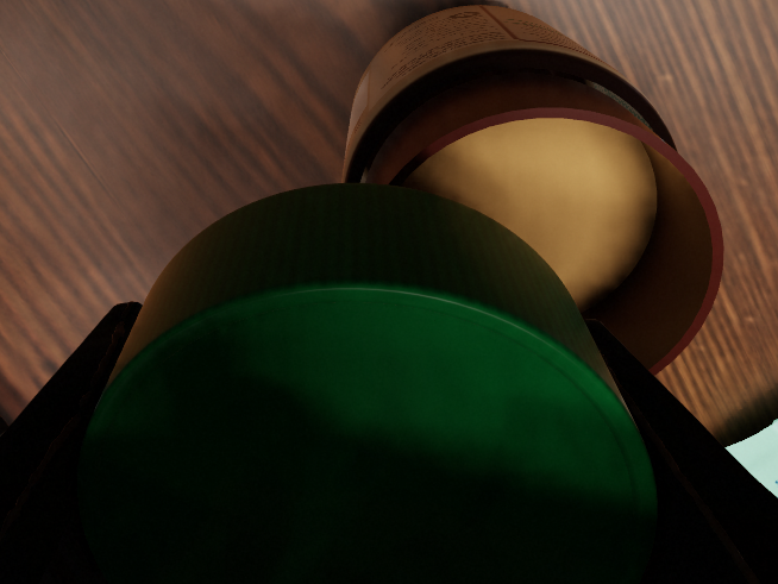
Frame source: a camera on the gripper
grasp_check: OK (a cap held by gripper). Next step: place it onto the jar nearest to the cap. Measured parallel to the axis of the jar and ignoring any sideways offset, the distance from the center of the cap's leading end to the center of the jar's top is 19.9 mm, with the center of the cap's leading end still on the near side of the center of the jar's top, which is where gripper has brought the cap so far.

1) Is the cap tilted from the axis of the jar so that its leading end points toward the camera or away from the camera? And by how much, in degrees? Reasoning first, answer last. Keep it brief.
If it were straight, the cap would be seen about 41° from end-on
It's seen about 42° from end-on
Its rear end leans 42 - 41 = 1° away from the camera, so its leading end points toward the camera
So: toward, 1°
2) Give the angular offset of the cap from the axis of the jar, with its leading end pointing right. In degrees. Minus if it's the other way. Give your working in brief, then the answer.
Leading end at (355, 389)
20 mm back along its center line: (356, 508)
If it were straight, that would be at (352, 507)
The difference has a component of 4.4 px right
At about 8.2 px/mm, that's 4.4 / 8.2 = 0.5 mm
Its rear end leans asin(0.5 / 20) = 1° that way, so its leading end points left
So: -1
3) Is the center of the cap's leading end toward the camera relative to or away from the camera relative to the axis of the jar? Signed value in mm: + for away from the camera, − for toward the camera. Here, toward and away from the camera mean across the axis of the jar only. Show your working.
Leading end at (355, 389), jar at (534, 274)
Gap along the axis ≈ 19.9 mm
Pushed straight on, it lands at (358, 310)
Its miss has a component of 12.1 px away from the camera
Scale that way ≈ 4.99 px/mm
Offset = 12.1 / 4.99 = 2.4 mm
So: 2.4
